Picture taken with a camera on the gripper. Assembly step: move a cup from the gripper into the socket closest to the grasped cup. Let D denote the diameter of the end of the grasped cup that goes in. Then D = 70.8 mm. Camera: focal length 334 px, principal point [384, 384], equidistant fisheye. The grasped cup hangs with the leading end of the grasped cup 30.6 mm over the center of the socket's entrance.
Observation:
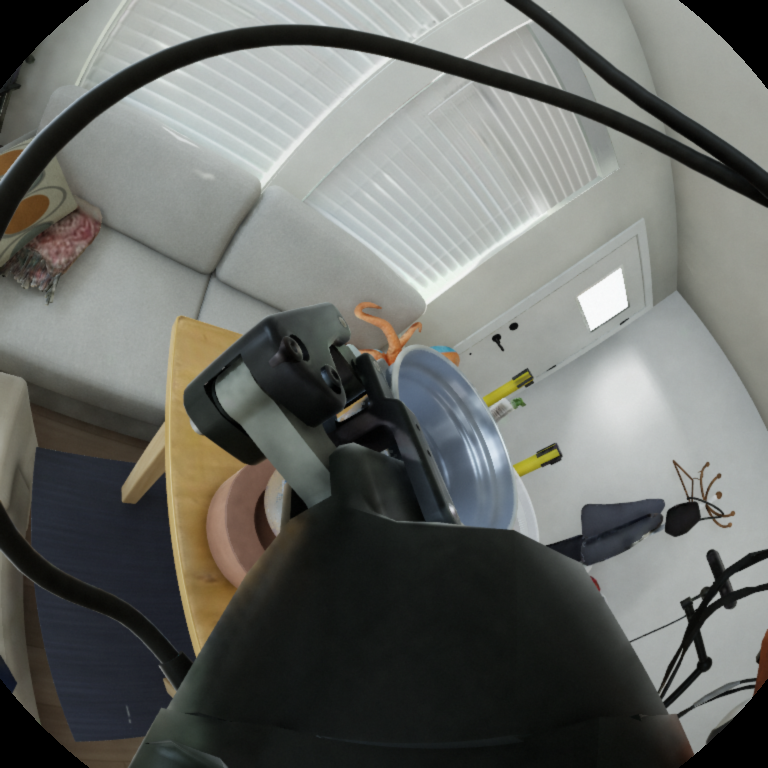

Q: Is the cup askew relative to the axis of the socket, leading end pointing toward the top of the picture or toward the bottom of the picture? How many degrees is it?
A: up, 1 deg
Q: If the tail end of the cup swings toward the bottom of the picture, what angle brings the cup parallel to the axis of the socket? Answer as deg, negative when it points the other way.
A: -1
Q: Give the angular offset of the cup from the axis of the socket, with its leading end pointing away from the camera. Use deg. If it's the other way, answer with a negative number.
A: 1
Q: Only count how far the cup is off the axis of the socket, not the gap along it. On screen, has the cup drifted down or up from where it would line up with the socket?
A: Up
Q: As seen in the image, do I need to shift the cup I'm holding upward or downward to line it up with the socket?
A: downward
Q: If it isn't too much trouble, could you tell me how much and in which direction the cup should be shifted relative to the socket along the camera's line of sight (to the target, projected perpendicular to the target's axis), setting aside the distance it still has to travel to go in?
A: 9.6 mm away from the camera
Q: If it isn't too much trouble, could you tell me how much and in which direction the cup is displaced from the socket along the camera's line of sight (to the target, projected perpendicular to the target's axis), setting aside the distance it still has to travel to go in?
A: 9.6 mm toward the camera
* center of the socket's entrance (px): [297, 524]
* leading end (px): [307, 509]
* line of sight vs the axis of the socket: 36 deg
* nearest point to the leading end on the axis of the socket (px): [321, 515]
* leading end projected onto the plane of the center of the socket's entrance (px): [283, 519]
